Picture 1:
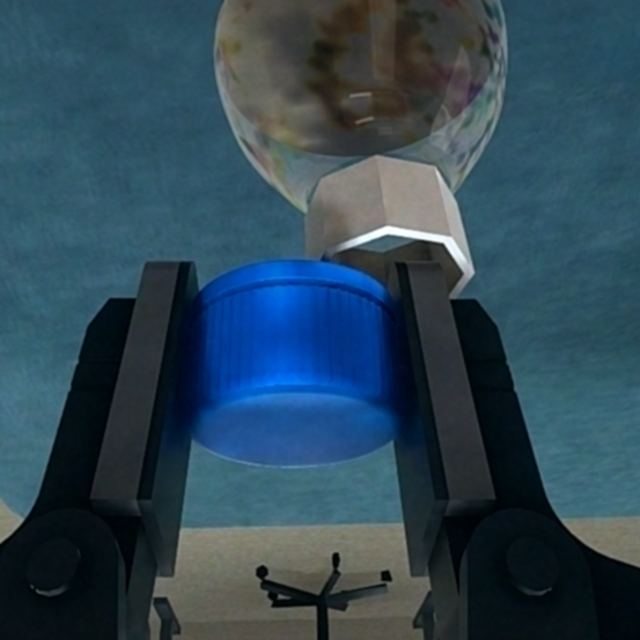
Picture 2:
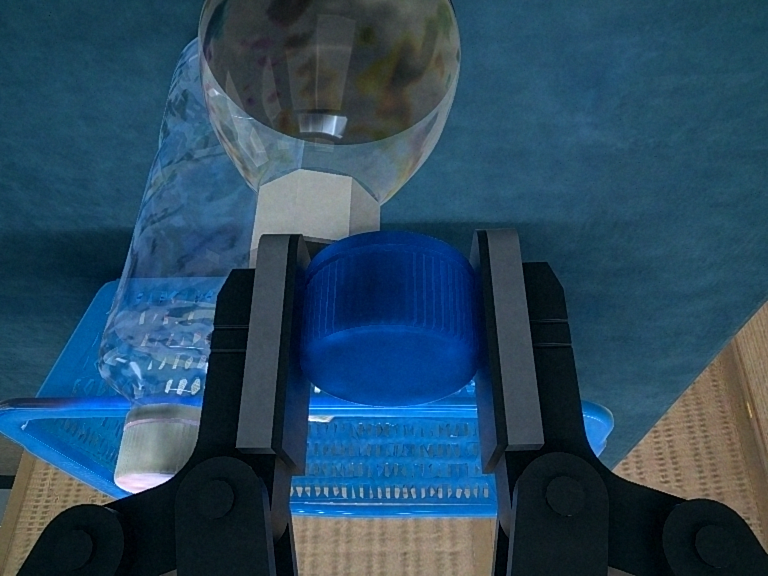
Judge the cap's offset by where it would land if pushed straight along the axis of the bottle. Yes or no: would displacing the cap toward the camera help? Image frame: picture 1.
Yes
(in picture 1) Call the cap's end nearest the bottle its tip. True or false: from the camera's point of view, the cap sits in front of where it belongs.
False
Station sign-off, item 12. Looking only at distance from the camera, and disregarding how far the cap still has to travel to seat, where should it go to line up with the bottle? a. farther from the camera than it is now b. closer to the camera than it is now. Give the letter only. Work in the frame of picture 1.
b
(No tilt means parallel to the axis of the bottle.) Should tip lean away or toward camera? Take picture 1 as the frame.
away
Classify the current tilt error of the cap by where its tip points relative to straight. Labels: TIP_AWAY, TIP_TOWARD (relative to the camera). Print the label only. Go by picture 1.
TIP_TOWARD
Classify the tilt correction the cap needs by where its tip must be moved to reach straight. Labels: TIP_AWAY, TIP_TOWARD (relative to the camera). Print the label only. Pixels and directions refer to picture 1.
TIP_AWAY
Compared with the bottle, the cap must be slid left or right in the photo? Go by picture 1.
Right
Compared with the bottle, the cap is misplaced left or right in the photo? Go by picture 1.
Left
